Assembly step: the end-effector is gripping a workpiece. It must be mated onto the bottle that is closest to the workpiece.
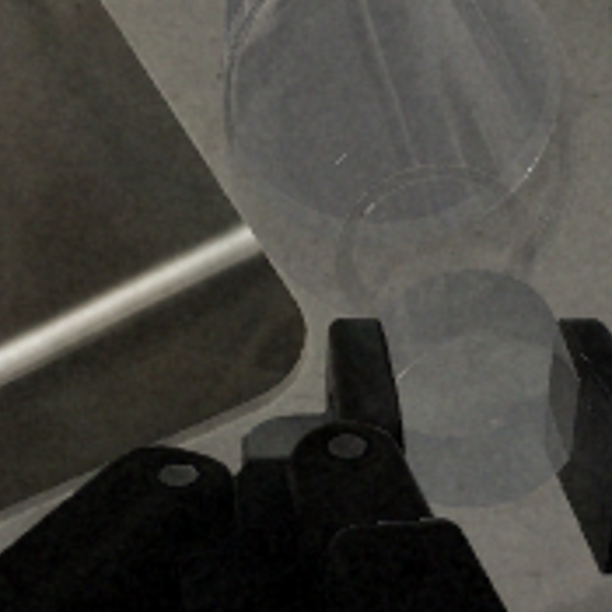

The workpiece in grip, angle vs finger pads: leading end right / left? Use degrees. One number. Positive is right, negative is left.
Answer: +1
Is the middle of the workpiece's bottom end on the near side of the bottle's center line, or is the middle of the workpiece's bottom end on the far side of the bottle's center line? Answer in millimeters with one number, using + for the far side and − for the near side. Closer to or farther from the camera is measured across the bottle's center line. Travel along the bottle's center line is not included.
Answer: +3.5
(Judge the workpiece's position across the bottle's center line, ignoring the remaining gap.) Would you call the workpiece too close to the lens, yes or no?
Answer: No
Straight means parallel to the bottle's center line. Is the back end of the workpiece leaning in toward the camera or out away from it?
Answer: toward
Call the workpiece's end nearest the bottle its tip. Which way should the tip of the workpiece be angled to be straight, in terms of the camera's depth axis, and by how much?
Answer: Toward the camera, 3°
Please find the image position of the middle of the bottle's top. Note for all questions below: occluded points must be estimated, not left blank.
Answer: (437, 260)
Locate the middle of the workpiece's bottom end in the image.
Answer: (463, 357)
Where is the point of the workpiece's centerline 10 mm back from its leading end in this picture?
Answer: (472, 395)
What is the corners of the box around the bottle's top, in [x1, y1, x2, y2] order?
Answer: [336, 169, 537, 344]
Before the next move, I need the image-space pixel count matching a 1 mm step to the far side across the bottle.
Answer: 5.2
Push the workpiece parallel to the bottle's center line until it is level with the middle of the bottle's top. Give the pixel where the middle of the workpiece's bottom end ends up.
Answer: (442, 278)
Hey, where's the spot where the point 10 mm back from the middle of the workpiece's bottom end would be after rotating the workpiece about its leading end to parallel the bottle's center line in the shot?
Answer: (474, 398)
